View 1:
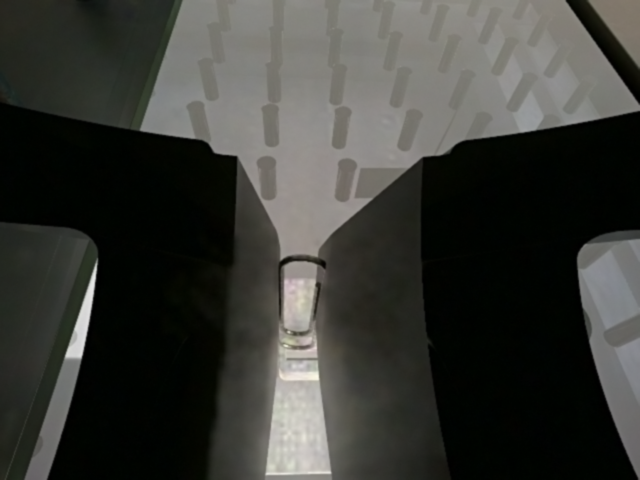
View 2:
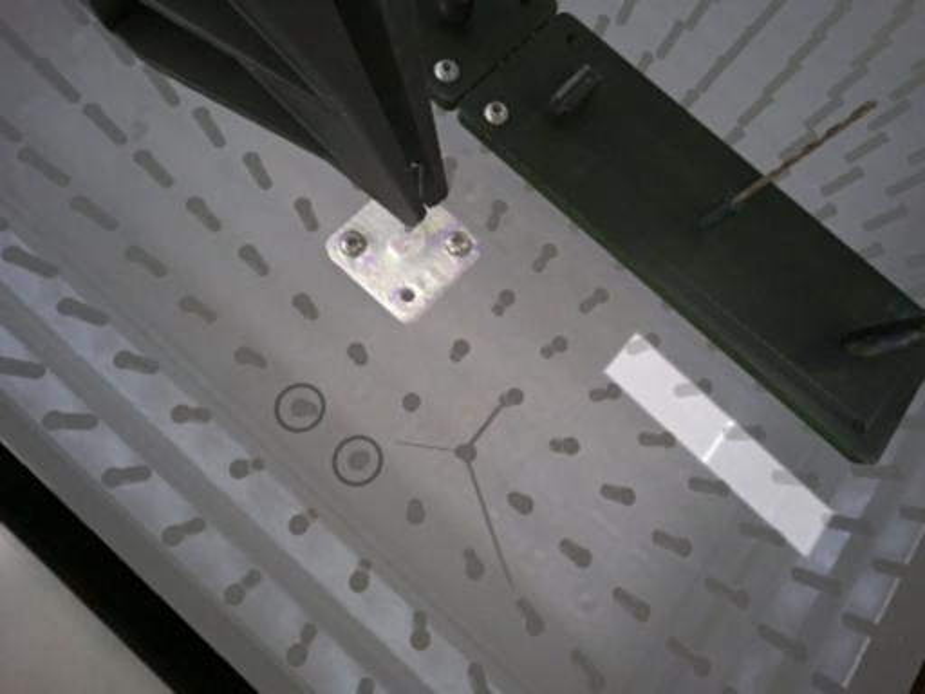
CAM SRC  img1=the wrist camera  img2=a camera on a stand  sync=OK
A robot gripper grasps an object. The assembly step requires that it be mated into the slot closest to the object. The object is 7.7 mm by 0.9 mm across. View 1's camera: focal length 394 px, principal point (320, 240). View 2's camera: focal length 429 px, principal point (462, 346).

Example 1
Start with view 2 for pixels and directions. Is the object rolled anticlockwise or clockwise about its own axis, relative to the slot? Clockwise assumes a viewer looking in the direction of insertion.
Clockwise

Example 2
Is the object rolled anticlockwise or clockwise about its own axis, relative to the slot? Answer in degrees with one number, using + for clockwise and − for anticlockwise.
6

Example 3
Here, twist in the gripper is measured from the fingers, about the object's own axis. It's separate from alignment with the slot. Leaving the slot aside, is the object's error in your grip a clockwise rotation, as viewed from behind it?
Yes

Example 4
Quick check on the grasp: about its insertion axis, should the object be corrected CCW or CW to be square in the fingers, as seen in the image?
CCW

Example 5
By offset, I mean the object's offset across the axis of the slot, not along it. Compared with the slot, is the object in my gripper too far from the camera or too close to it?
It's too far from the camera.

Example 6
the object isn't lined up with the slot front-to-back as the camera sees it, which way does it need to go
forward, toward the camera

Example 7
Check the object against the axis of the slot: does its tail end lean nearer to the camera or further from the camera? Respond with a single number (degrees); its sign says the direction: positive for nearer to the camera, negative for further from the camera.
1

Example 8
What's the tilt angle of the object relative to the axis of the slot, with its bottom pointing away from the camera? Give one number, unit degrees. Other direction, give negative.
1
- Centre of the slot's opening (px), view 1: (311, 354)
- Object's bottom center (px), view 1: (294, 348)
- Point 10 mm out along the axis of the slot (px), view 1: (313, 336)
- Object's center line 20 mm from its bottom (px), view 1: (298, 306)
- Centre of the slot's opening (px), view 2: (405, 236)
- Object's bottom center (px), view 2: (413, 228)
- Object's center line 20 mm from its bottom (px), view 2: (413, 195)
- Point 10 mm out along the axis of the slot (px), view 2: (405, 221)
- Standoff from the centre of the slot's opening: 2 mm
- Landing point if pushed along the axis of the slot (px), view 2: (413, 231)
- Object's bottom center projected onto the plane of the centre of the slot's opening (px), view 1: (294, 351)
